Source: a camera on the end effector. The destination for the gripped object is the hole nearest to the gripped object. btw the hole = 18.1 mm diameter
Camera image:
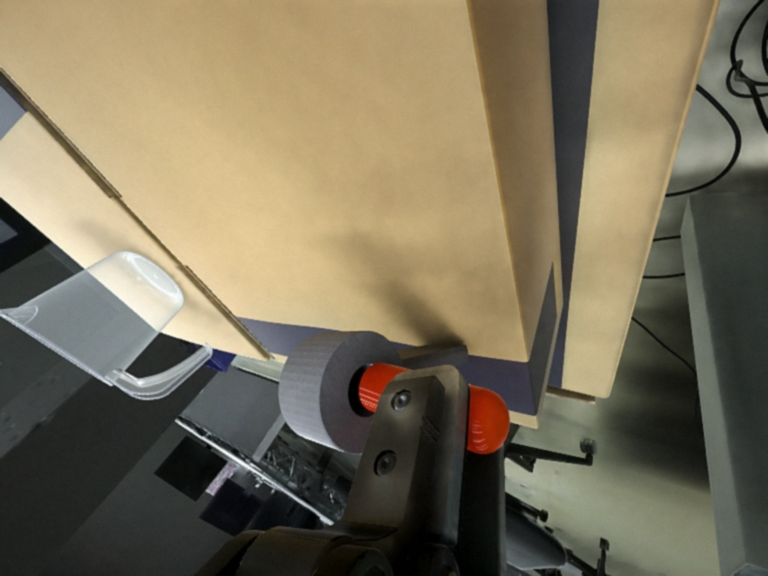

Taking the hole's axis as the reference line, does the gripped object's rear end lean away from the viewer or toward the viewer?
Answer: toward
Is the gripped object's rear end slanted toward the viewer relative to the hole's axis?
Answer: yes
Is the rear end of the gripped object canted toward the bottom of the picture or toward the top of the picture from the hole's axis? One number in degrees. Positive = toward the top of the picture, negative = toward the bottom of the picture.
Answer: -6.8
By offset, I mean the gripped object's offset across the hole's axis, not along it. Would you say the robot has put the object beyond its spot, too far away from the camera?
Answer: Yes
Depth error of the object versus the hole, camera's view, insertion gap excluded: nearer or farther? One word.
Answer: farther
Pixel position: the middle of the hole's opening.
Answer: [367, 390]
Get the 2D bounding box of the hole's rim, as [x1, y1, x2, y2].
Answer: [348, 364, 385, 417]
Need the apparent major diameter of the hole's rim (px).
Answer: 54 px
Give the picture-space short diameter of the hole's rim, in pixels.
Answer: 37 px
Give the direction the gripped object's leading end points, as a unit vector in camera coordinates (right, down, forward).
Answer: [-0.66, 0.01, 0.75]
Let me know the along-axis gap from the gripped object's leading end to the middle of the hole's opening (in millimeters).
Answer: 2.7 mm
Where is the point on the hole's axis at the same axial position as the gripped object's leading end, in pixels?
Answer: [373, 390]
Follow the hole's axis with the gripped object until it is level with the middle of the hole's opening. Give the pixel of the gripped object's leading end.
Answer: [371, 385]
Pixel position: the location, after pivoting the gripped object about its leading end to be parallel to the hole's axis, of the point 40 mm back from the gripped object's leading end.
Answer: [480, 399]
